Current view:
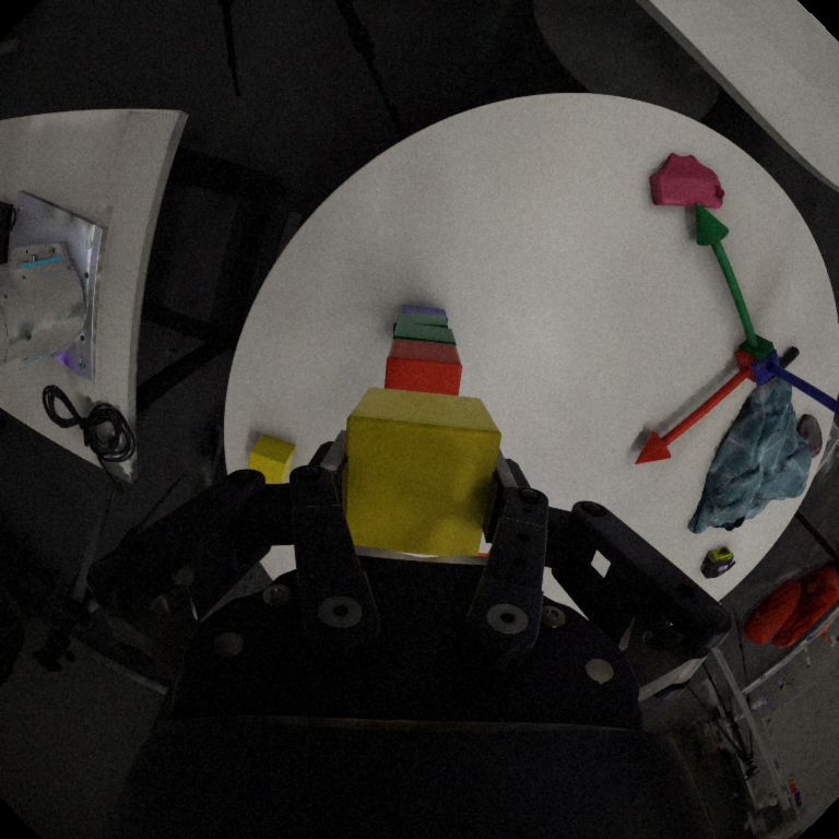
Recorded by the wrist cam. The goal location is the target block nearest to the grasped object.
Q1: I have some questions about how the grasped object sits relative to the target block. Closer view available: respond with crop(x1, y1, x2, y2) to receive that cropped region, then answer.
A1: crop(230, 250, 590, 610)
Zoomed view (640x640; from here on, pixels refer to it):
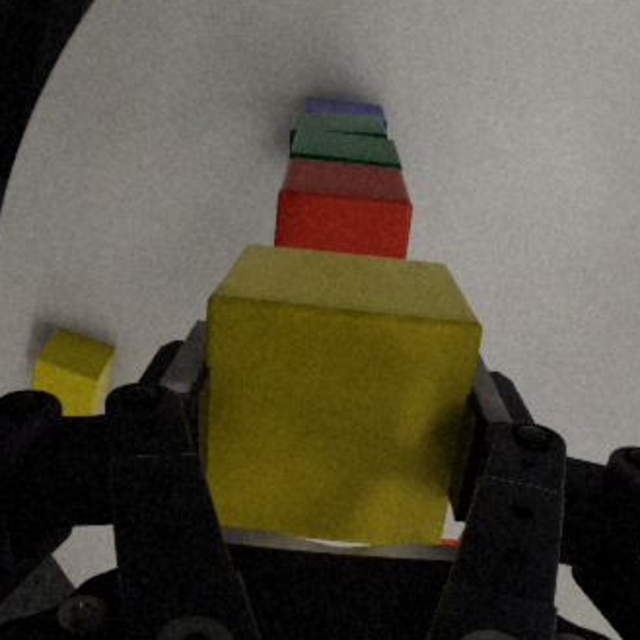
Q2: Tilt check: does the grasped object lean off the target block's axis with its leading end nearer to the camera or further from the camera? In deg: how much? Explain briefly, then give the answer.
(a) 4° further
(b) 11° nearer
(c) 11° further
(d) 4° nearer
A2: If it were straight, the grasped object would be seen about 31° from end-on
It's seen about 20° from end-on
Its back end leans 31 - 20 = 11° nearer to the camera, so its leading end points further from the camera
Final answer: c
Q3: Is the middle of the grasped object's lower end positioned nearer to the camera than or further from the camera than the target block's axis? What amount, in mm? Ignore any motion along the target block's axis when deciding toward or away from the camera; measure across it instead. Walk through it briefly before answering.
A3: Leading end at (335, 348), target block at (339, 258)
Gap along the axis ≈ 89.1 mm
Pushed straight on, it lands at (338, 224)
Its miss has a component of 33.9 px nearer to the camera
Scale that way ≈ 2.49 px/mm
Offset = 33.9 / 2.49 = 13.6 mm
Final answer: nearer, 13.6 mm
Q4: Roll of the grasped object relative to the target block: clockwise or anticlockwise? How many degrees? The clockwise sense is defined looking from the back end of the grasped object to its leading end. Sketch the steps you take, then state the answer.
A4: Across its leading end, its midline runs from (236, 338) to (434, 357)
Matched to the target block, that would run from (236, 338) to (434, 357)
So it's rolled about 0°
Final answer: 0°
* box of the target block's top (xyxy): [269, 190, 413, 321]
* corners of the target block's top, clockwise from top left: (277, 190), (413, 203), (396, 321), (269, 310)
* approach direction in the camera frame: [0.01, -0.45, 0.89]
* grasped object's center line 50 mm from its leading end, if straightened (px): (333, 480)
